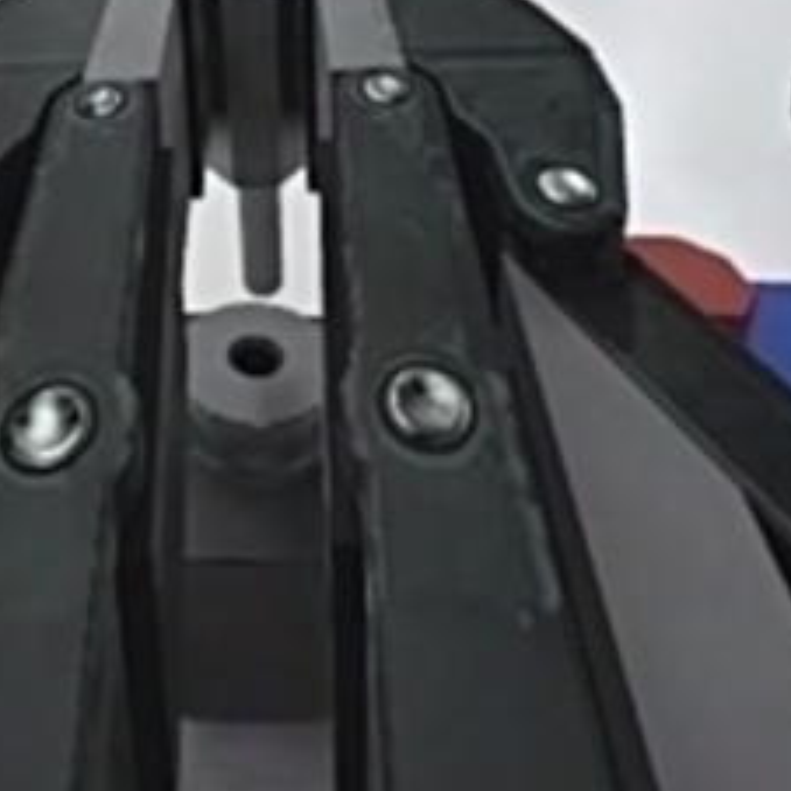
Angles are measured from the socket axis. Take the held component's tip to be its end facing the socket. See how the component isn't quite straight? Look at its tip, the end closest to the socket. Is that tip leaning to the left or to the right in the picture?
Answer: Right
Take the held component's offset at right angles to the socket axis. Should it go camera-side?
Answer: No.
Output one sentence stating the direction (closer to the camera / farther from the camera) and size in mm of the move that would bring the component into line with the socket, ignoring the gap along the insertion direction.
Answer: Move it 2.7 mm farther from the camera.
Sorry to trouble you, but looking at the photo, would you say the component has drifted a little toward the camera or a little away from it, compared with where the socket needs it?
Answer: toward
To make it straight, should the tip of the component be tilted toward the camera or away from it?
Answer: The tip should be tilted 18° toward the camera.
